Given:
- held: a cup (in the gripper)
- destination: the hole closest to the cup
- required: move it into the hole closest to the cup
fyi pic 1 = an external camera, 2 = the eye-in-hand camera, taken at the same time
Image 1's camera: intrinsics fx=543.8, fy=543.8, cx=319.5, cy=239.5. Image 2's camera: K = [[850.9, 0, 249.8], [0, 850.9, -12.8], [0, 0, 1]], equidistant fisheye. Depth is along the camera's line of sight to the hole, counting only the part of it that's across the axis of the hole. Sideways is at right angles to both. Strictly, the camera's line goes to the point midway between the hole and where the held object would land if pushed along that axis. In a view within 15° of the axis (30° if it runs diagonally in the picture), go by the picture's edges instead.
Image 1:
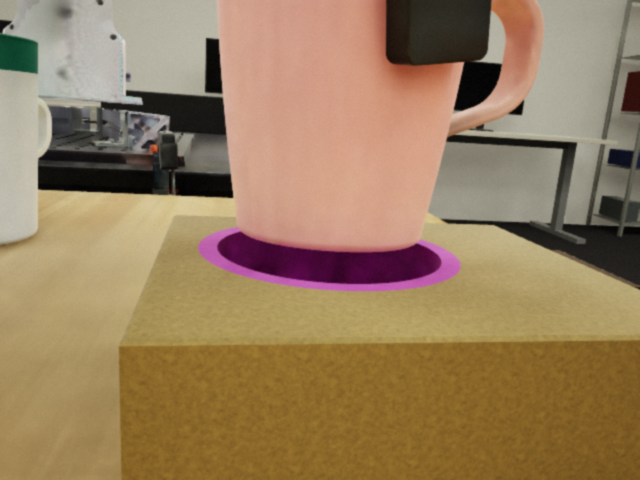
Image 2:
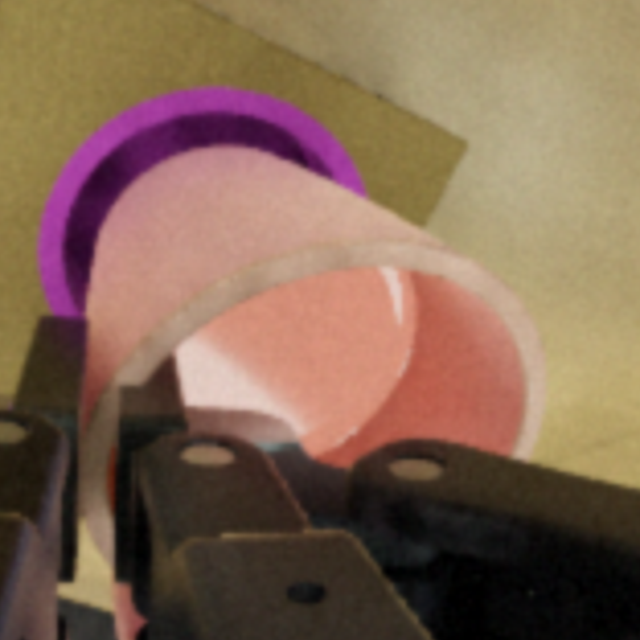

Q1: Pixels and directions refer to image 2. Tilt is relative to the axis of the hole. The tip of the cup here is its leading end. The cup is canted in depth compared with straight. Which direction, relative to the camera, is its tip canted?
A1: Toward the camera
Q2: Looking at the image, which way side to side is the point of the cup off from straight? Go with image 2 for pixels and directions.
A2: Left
